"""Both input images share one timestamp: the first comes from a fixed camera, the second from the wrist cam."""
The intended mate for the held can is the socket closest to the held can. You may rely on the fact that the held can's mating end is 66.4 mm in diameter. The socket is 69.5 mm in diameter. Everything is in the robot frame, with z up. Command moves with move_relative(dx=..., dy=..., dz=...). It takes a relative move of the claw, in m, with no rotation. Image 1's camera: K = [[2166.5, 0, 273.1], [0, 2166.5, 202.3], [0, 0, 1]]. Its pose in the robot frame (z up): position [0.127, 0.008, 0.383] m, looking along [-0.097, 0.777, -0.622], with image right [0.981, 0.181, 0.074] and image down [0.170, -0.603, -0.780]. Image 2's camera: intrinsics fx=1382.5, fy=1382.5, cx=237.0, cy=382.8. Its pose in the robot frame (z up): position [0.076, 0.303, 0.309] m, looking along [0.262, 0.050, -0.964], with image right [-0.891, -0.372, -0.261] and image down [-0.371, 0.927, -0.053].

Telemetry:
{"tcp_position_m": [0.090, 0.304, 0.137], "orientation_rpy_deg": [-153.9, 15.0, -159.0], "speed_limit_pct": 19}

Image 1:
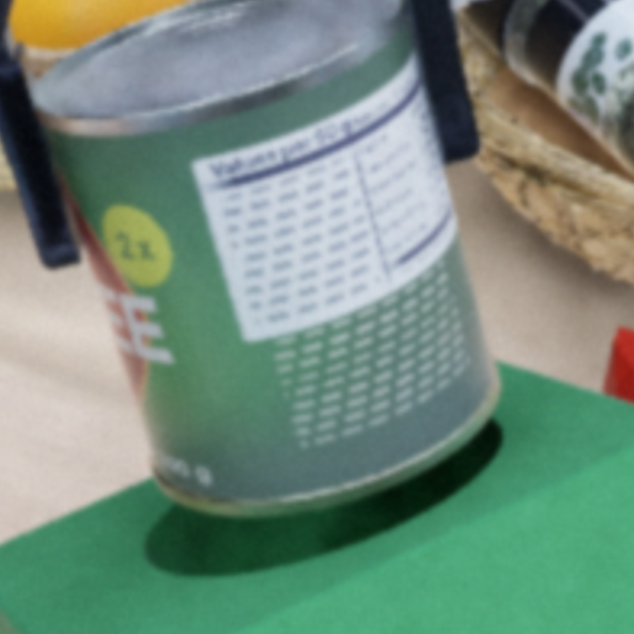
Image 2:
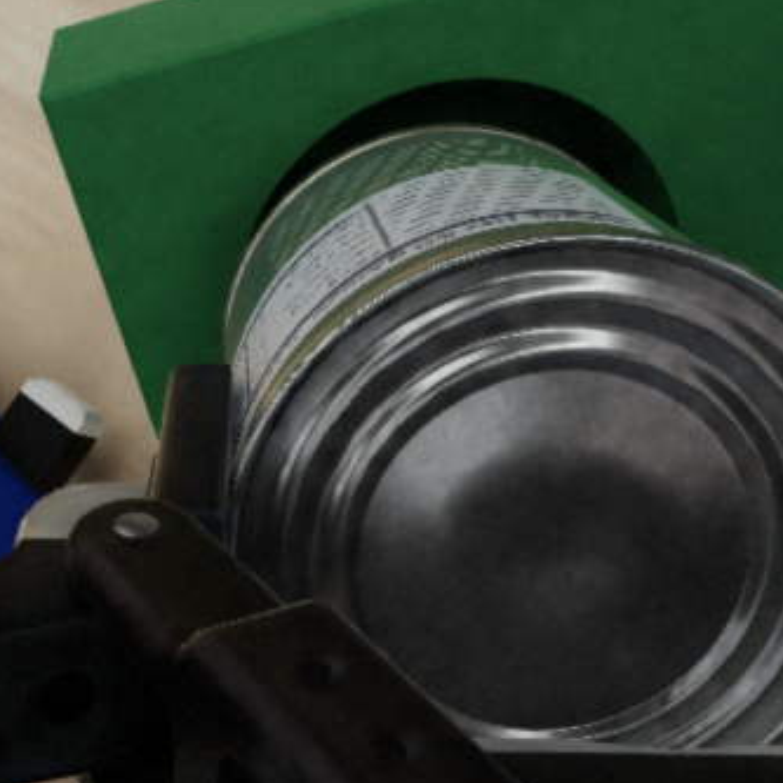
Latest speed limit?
19%
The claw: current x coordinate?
0.090 m
